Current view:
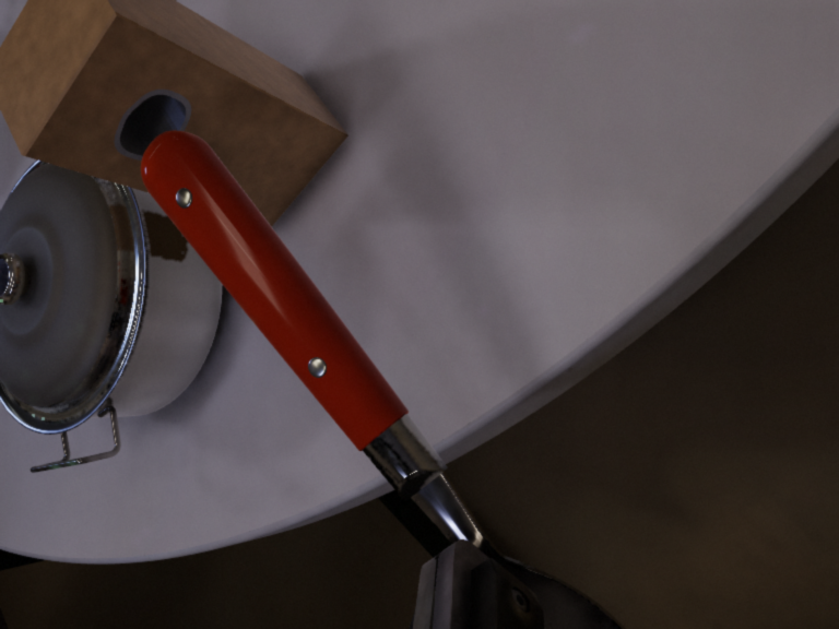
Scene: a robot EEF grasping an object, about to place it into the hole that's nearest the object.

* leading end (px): (157, 141)
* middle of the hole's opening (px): (153, 126)
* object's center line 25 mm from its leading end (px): (219, 219)
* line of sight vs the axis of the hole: 42°
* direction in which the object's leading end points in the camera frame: [-0.63, -0.77, 0.13]
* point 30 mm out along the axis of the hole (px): (200, 203)

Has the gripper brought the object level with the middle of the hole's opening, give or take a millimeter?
no
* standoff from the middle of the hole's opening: 14.3 mm
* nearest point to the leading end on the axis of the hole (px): (174, 161)
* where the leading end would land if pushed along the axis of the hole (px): (135, 105)

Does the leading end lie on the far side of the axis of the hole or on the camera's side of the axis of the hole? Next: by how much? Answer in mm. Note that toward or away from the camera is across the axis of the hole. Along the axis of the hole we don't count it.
8.2 mm to the camera's side

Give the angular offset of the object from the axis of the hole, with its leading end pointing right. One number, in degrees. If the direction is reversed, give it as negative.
-7

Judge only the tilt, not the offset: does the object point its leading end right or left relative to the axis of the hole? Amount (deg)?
7° left

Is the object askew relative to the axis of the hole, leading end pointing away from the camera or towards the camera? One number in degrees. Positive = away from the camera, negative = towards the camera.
-16

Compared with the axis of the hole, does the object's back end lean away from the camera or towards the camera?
away
